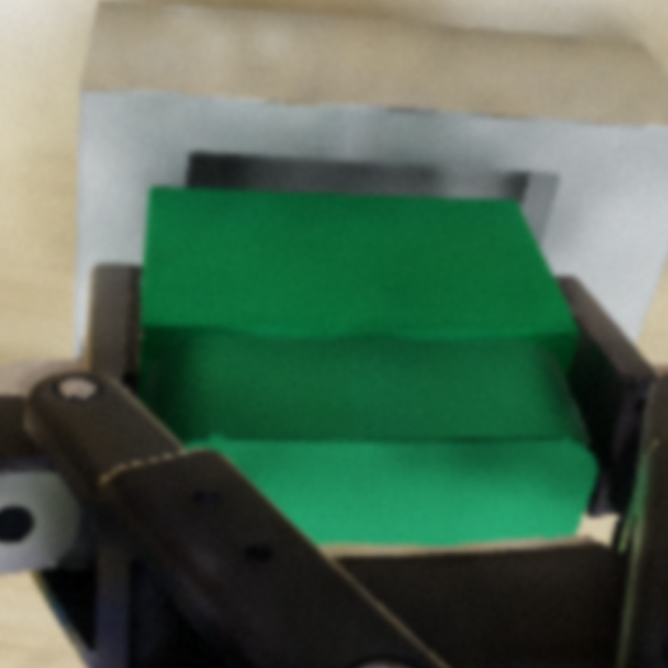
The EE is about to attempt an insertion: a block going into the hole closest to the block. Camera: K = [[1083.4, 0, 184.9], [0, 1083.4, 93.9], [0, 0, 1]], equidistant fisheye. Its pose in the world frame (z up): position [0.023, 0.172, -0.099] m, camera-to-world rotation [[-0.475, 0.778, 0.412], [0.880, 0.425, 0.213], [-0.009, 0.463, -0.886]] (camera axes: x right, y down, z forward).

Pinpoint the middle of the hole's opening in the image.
[366, 244]
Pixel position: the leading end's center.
[327, 271]
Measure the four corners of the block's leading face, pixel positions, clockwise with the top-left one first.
[148, 185], [518, 198], [484, 344], [143, 336]
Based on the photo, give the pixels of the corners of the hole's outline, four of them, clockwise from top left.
[188, 150], [561, 173], [517, 323], [174, 309]
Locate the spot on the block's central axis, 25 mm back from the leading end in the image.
[344, 361]
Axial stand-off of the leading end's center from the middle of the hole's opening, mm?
7 mm
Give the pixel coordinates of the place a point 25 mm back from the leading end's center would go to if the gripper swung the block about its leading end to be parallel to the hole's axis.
[343, 367]
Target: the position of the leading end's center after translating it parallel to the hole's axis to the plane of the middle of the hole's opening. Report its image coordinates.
[323, 247]
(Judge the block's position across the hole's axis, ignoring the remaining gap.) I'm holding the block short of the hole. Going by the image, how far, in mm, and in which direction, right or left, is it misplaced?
7 mm, left
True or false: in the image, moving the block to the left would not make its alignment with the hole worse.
False
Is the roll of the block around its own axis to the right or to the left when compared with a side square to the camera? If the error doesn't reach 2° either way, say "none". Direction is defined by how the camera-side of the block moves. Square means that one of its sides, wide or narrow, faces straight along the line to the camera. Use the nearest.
right
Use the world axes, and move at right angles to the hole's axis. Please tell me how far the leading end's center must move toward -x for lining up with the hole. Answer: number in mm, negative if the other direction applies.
+4
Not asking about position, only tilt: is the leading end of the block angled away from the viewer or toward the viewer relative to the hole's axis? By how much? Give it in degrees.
3° away
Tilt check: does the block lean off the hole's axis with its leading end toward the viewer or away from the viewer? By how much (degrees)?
3° away
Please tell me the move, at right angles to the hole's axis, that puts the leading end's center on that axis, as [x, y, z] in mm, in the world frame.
[-4.1, 6.4, 0.0]
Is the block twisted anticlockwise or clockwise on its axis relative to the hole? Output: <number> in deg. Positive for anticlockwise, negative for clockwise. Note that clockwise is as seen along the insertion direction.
+1
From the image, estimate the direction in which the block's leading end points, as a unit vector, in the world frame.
[0.05, 0.02, -1.00]
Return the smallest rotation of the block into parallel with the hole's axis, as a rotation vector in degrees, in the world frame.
[-1, 3, 0]
